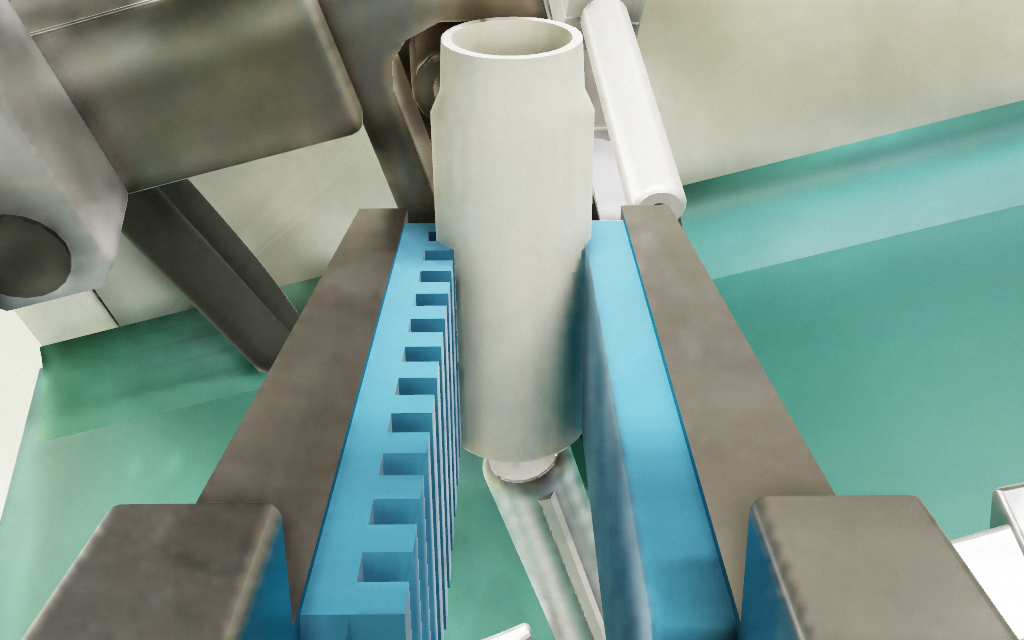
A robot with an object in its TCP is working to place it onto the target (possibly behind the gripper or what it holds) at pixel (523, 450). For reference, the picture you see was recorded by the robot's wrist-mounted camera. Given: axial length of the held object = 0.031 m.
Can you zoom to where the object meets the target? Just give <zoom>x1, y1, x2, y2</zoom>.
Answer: <zoom>210, 20, 800, 610</zoom>
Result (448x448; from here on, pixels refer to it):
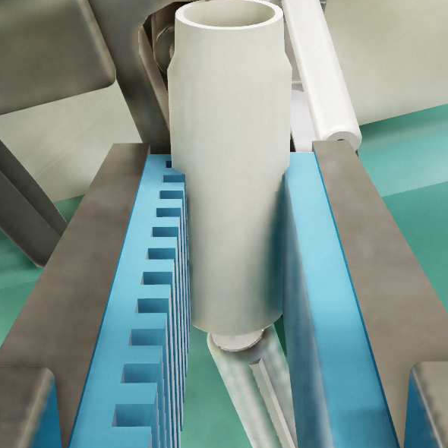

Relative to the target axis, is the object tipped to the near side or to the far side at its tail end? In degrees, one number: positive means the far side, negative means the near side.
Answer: 12

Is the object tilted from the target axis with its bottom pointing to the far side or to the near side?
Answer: Near side

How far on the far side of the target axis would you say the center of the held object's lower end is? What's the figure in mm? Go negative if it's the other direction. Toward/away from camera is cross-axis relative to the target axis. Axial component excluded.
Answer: -0.3

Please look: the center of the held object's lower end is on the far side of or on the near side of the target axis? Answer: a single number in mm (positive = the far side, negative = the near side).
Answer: -0.3

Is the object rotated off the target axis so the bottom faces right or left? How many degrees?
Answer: Left, 17°
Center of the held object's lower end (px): (232, 305)
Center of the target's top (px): (237, 326)
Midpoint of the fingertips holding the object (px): (231, 225)
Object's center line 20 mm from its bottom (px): (230, 126)
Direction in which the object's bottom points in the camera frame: [0.01, 0.86, 0.51]
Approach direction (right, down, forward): [0.24, 0.67, 0.70]
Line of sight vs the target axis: 40°
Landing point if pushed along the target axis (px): (240, 328)
